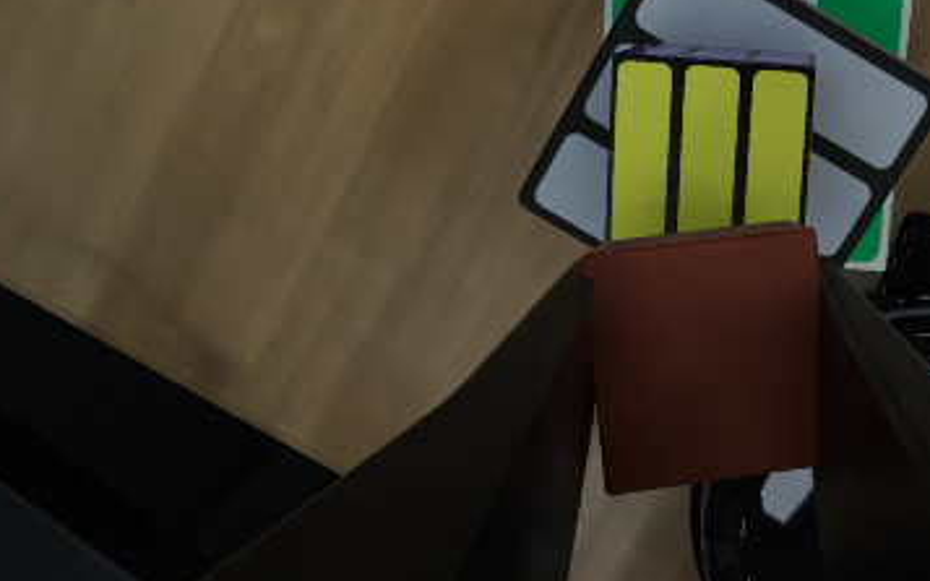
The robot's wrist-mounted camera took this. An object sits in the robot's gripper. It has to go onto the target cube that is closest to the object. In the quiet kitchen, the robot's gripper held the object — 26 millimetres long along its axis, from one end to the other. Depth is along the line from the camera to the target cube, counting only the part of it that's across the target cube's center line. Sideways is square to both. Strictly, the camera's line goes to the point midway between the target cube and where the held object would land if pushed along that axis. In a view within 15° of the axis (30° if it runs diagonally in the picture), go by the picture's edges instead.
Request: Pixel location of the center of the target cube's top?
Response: (707, 160)
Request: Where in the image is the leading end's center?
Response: (706, 325)
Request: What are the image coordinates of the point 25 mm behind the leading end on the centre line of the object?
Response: (712, 359)
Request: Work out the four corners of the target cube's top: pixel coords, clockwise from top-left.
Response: (611, 52), (816, 66), (802, 267), (603, 251)
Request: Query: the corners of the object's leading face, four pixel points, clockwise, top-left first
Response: (600, 241), (790, 218), (812, 409), (620, 435)
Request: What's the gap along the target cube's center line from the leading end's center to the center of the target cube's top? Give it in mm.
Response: Unclear from nearly end-on: roughly 2 to 17 mm. A look from the side would help.
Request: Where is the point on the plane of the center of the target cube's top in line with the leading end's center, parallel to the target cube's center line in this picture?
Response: (714, 301)
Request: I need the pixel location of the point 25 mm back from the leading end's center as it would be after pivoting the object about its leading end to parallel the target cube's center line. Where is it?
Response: (681, 406)
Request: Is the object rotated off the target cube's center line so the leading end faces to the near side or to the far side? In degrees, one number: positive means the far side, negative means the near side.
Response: 14
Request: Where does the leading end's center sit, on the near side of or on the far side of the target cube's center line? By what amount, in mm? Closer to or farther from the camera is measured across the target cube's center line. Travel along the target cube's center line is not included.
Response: far side, 18.6 mm
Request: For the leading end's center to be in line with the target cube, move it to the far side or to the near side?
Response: near side
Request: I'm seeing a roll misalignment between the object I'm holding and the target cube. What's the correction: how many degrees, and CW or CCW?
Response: 10° CW
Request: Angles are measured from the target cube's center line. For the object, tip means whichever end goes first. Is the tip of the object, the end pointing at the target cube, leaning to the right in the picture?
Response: No
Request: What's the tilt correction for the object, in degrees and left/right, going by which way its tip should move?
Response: 3° right
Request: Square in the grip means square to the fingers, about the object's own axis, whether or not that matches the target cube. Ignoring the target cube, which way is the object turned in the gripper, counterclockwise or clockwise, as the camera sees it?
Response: It's turned counterclockwise in the gripper.
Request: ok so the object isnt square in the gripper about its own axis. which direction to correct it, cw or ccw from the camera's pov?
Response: cw
